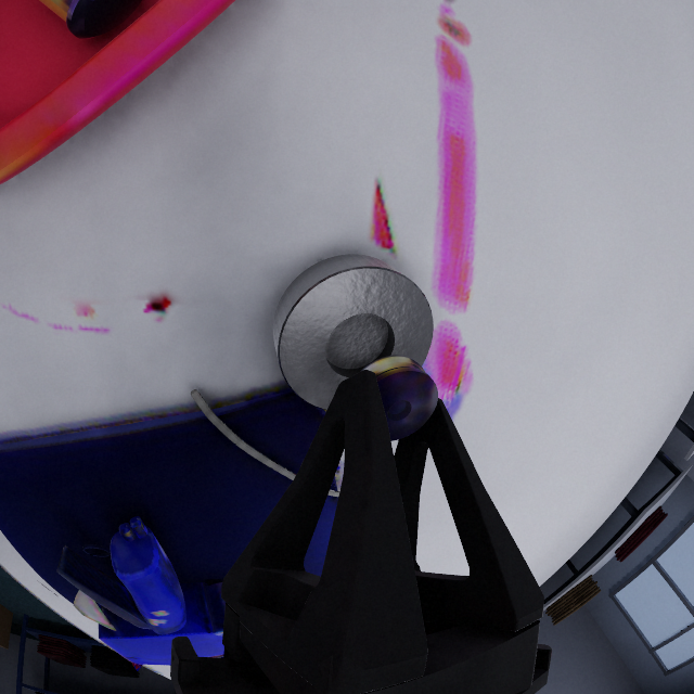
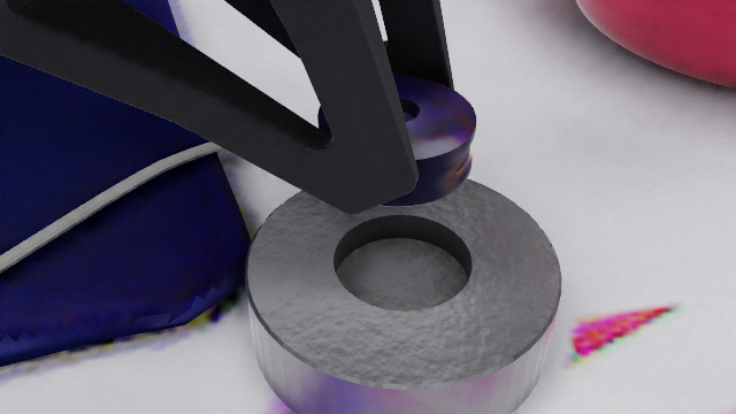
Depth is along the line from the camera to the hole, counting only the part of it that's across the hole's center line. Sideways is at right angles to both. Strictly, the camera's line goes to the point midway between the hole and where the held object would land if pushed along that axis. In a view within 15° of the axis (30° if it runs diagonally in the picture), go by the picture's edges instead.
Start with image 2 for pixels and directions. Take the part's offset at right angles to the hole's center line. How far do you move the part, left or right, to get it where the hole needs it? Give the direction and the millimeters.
2.2 mm right

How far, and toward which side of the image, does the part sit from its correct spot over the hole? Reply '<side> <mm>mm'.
left 2.2mm

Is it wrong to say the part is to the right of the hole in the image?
Yes

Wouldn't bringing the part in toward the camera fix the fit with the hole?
No

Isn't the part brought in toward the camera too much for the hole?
Yes
